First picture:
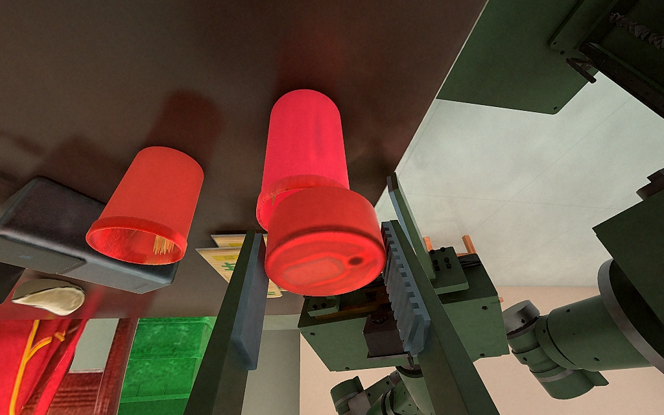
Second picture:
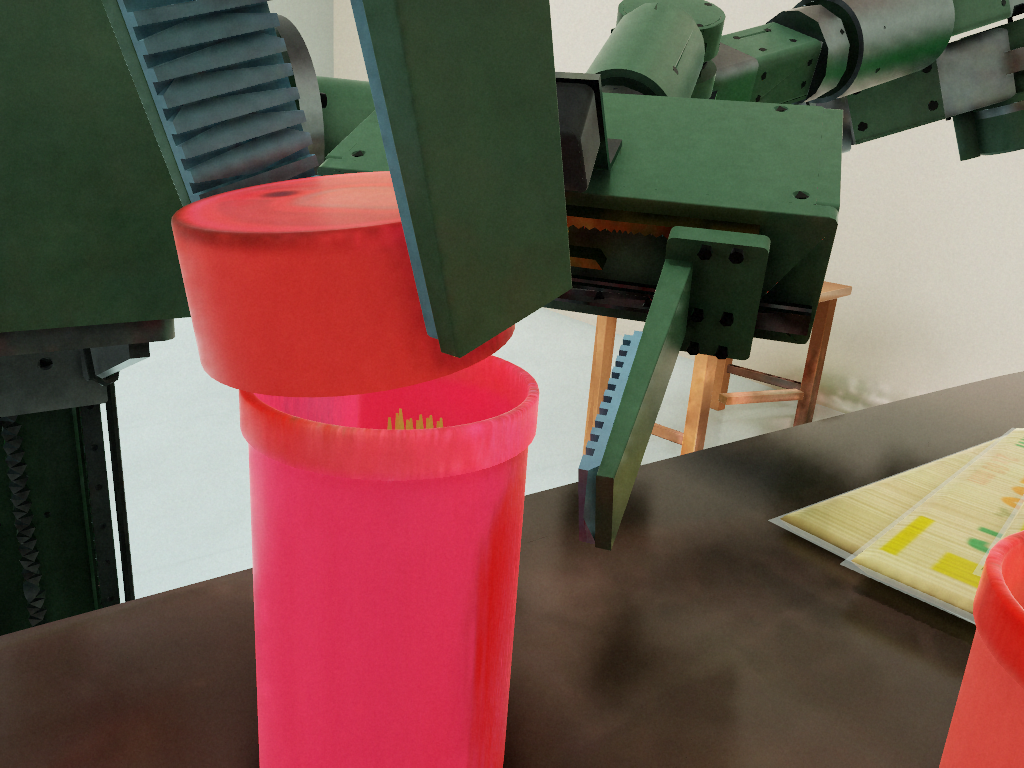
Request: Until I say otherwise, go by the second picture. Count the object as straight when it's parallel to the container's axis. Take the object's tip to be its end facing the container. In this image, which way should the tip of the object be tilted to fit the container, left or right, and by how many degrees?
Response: Left, 8 degrees
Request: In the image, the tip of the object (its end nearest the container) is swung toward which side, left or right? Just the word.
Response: right
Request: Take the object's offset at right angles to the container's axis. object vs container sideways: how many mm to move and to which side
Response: 5.2 mm, right
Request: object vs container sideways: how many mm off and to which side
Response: 5.2 mm, left
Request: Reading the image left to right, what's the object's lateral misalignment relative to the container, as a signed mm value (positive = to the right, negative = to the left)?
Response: -5.2 mm
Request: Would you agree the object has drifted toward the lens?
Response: No
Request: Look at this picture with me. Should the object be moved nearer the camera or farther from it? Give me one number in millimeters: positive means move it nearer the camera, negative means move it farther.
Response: +6.3 mm
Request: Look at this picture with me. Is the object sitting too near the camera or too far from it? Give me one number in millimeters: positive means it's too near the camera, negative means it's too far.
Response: -6.3 mm
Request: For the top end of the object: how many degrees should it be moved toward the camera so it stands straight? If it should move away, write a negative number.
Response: -5°
